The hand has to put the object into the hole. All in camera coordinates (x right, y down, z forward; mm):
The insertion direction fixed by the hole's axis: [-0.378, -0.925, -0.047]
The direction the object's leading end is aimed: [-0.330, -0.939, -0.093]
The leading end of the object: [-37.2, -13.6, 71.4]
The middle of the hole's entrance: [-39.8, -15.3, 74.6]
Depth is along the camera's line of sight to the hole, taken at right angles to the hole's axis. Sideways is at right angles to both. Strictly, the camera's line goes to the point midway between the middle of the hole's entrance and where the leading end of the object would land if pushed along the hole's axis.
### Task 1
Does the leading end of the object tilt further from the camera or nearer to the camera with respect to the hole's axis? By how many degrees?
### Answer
4 degrees nearer

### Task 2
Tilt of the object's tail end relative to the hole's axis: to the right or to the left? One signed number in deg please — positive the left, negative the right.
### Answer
2

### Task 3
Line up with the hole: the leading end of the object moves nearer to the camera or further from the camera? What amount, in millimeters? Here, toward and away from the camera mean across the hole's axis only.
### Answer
3.8 mm further
